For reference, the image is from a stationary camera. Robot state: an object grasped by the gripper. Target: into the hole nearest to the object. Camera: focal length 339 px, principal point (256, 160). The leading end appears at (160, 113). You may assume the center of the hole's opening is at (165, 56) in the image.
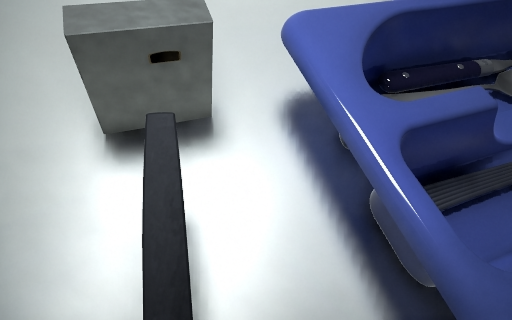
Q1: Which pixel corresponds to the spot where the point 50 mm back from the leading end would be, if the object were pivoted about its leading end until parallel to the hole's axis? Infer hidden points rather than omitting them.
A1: (193, 250)

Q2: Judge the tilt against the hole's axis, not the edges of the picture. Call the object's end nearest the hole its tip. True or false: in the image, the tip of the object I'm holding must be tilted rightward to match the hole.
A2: False

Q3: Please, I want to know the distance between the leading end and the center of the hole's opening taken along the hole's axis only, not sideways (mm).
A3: 32.8 mm

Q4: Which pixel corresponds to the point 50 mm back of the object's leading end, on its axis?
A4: (165, 264)

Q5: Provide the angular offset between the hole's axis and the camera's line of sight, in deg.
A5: 39°

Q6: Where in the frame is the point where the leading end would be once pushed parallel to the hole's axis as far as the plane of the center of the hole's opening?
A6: (146, 51)

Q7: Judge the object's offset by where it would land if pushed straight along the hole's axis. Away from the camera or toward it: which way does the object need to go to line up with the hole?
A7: away

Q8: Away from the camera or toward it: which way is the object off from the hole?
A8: toward

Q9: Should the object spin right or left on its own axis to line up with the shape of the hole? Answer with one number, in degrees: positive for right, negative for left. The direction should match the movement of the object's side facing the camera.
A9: 0

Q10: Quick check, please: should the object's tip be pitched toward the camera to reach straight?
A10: No

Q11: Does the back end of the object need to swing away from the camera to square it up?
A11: No

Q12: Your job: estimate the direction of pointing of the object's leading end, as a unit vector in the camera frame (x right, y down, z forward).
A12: [-0.14, -0.91, 0.40]

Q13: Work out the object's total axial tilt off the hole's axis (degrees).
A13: 14°
